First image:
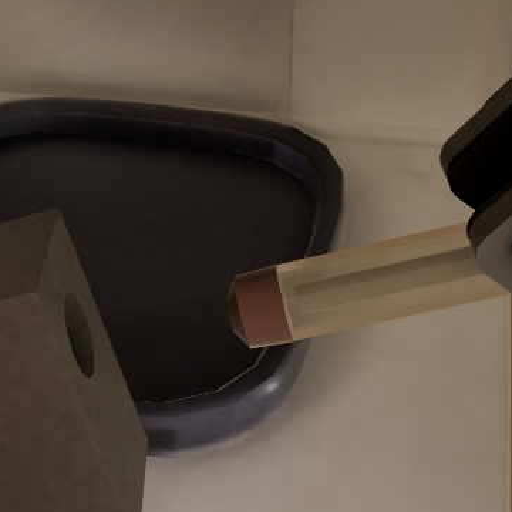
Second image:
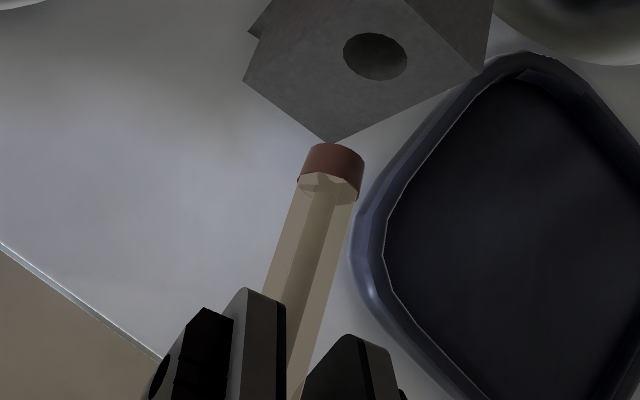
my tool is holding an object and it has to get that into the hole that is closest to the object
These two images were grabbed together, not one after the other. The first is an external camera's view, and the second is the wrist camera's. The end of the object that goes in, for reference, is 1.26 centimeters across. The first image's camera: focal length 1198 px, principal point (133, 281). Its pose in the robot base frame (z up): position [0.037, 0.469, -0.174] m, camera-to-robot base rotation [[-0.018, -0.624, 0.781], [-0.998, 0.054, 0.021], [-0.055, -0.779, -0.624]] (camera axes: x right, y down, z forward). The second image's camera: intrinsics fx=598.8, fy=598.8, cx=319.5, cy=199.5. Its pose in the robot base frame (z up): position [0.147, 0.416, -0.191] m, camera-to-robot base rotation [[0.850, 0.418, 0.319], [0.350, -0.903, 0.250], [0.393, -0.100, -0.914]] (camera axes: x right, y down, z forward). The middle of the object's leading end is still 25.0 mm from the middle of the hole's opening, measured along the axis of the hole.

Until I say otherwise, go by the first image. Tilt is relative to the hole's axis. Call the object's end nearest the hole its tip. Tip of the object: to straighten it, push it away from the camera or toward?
Away

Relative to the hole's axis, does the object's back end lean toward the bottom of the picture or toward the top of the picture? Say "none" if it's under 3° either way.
none

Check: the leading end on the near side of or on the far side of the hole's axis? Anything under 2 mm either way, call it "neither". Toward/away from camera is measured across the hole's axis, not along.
neither

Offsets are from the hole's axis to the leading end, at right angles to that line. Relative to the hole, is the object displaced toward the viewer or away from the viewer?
Away from the viewer

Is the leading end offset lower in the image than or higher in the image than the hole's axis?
Lower
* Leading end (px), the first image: (230, 314)
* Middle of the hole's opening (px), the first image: (79, 335)
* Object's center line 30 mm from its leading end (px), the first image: (415, 273)
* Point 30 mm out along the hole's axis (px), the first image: (255, 290)
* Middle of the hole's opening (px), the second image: (374, 57)
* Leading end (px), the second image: (338, 152)
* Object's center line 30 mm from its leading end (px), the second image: (297, 286)
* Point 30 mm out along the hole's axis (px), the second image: (343, 167)
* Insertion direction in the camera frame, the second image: [0.25, -0.84, 0.49]
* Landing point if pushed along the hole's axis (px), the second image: (364, 63)
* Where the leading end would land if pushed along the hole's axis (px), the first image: (86, 351)

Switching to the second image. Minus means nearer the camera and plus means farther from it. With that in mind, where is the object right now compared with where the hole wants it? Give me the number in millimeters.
+2.7 mm
